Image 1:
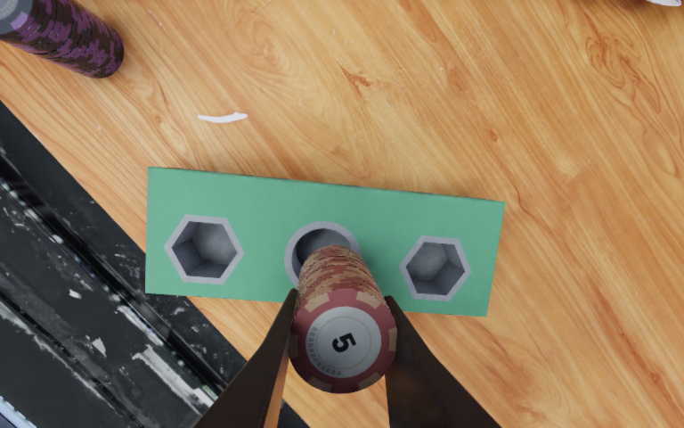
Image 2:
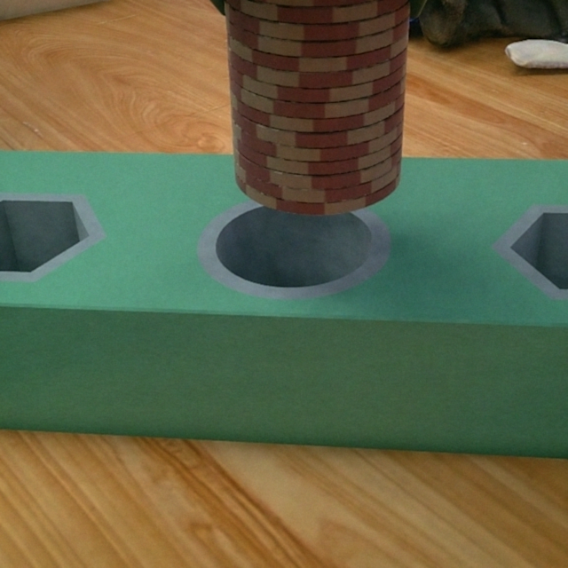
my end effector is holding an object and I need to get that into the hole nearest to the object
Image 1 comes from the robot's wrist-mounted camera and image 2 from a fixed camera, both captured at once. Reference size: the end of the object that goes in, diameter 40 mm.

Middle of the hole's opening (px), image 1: (323, 259)
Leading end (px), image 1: (334, 279)
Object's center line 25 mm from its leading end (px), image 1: (337, 296)
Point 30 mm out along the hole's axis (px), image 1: (322, 275)
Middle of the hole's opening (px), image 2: (294, 241)
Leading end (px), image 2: (318, 173)
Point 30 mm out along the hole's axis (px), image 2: (289, 134)
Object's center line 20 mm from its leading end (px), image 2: (317, 94)
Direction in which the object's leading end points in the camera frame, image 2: [0.02, 0.82, 0.57]
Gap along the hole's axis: 22.2 mm
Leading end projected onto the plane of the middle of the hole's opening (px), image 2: (319, 251)
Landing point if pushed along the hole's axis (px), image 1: (333, 267)
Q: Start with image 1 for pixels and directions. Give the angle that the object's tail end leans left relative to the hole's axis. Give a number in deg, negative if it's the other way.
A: -1
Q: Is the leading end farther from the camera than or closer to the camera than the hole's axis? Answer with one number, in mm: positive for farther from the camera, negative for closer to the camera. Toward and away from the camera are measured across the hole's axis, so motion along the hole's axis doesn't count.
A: 5.2
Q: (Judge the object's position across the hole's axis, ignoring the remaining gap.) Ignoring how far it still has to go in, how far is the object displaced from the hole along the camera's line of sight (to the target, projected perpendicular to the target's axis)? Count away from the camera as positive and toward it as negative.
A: +5.2 mm
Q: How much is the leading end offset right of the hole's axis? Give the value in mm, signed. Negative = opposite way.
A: 6.3
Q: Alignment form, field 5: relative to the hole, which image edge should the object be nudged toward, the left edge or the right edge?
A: Left edge
